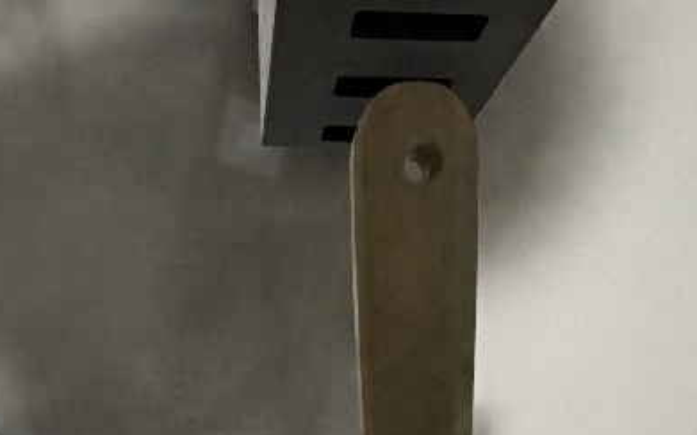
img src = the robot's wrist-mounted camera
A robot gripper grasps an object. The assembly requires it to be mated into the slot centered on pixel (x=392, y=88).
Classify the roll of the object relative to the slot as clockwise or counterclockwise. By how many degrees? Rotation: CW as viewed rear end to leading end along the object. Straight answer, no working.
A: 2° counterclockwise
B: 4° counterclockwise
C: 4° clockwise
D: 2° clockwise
B
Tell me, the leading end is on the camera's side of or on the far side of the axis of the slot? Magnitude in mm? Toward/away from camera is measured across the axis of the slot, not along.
16.0 mm to the camera's side
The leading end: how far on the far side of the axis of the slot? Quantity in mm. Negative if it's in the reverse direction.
-16.0
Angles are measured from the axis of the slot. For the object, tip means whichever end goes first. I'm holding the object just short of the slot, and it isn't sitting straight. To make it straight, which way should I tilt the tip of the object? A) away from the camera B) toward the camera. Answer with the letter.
A
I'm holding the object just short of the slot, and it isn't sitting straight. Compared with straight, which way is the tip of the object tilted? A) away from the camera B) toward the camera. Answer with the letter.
B
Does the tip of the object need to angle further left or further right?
Further left
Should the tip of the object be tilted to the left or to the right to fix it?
The tip should be tilted to the left.
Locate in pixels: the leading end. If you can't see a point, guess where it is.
[413, 85]
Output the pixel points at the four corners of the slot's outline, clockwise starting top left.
[338, 75], [455, 79], [443, 99], [332, 96]
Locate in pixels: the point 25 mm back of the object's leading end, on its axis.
[414, 199]
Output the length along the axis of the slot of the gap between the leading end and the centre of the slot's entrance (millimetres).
9.5
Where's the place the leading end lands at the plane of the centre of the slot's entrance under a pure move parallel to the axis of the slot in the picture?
[411, 46]
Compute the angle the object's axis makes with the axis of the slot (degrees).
11
